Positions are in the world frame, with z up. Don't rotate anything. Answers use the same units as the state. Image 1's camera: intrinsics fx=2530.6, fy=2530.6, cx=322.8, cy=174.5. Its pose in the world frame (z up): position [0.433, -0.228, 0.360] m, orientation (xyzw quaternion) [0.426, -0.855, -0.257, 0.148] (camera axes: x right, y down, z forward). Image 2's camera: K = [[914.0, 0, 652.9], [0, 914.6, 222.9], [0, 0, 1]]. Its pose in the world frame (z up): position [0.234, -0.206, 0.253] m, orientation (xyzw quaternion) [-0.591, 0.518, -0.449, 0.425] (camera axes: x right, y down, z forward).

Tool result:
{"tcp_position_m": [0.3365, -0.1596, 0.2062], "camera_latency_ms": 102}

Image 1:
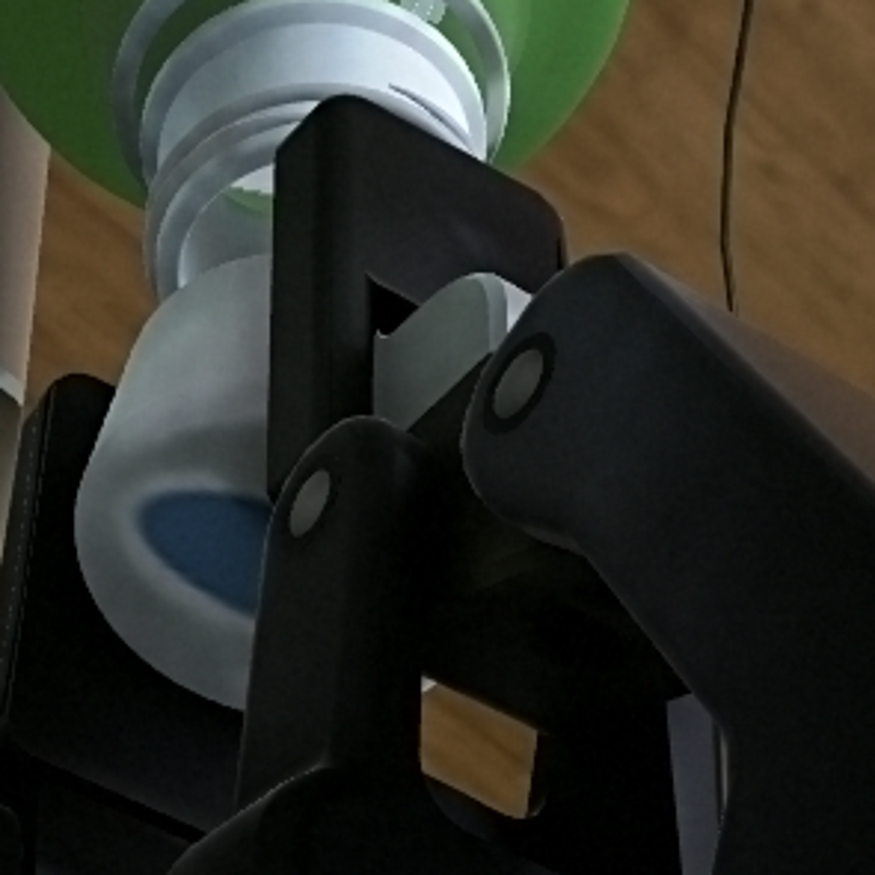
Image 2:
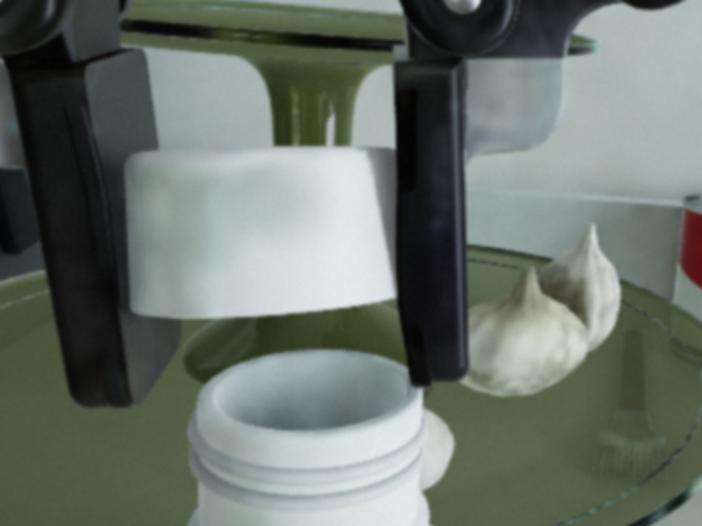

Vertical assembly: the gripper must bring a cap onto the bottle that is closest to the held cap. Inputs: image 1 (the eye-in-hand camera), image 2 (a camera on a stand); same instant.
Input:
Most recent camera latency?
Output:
102 ms
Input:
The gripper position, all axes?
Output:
[0.3365, -0.1596, 0.2062]
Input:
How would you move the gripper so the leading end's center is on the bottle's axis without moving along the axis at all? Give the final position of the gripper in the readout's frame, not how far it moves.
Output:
[0.3396, -0.1625, 0.2062]
